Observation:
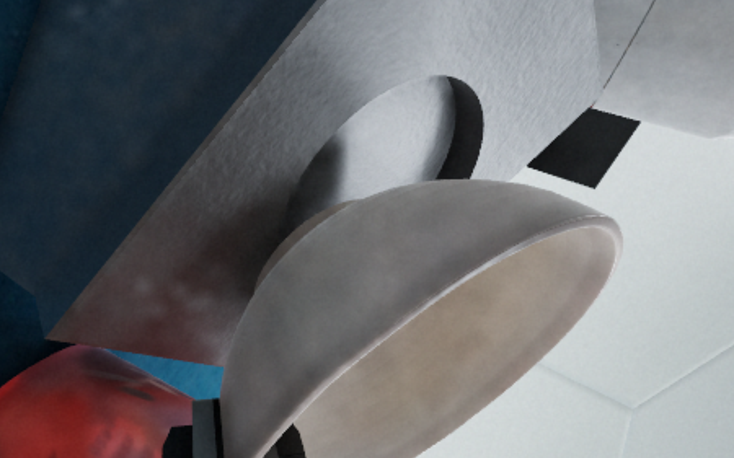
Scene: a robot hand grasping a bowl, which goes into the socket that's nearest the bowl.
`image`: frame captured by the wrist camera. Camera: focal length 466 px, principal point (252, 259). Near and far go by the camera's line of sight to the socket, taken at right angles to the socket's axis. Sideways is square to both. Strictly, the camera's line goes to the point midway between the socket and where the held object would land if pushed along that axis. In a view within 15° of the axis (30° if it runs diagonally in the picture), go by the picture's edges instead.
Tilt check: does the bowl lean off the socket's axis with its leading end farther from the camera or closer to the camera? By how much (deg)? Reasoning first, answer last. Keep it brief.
If it were straight, the bowl would be seen about 58° from end-on
It's seen about 59° from end-on
Its tail end leans 59 - 58 = 1° farther from the camera, so its leading end points closer to the camera
So: closer, 1 degree
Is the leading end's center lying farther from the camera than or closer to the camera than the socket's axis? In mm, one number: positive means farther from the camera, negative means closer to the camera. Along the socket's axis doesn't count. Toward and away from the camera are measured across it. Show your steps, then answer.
Leading end at (326, 267), socket at (384, 199)
Gap along the axis ≈ 3.5 mm
Pushed straight in, it lands at (320, 261)
Its miss has a component of 3.1 px farther from the camera
Scale that way ≈ 1.65 px/mm
Offset = 3.1 / 1.65 = 1.9 mm
So: +1.9
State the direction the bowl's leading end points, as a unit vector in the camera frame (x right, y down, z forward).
[-0.45, -0.66, 0.61]
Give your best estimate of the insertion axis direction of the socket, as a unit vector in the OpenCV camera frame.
[-0.44, -0.65, 0.61]
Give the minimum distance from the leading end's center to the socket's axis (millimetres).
29.0 mm
